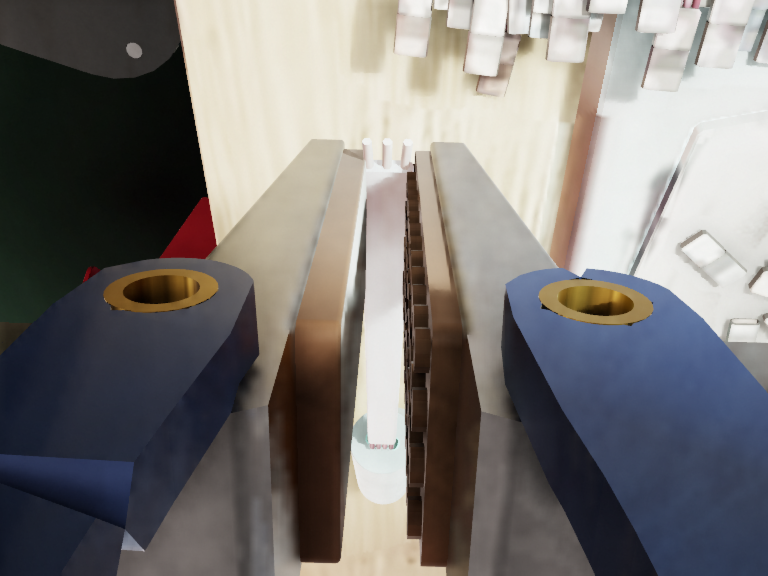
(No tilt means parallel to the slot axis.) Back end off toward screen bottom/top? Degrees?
Toward screen top, 7°
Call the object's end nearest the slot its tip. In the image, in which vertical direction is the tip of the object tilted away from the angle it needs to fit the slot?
Down
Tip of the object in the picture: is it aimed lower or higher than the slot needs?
lower
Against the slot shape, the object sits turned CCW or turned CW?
CCW
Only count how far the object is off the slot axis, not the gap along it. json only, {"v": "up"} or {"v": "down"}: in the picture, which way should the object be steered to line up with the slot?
{"v": "up"}
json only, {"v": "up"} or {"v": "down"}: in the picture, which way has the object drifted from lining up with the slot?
{"v": "down"}
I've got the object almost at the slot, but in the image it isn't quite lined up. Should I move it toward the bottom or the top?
top
